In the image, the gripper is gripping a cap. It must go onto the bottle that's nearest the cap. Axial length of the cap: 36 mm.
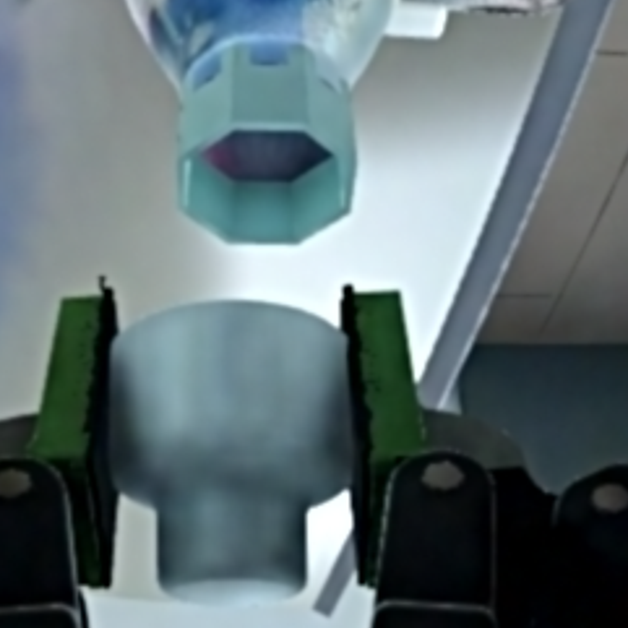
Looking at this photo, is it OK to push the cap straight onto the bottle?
No. Tilt the cap's tail end 8° toward the camera, pivoting on its leading end. Shift the cap 4.9 mm right and 8.9 mm toward the camera. Then guide it straight on.
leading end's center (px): (231, 352)
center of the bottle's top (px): (265, 187)

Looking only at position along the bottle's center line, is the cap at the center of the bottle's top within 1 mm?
no
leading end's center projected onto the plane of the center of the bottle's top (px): (234, 226)
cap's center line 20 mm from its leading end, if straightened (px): (229, 473)
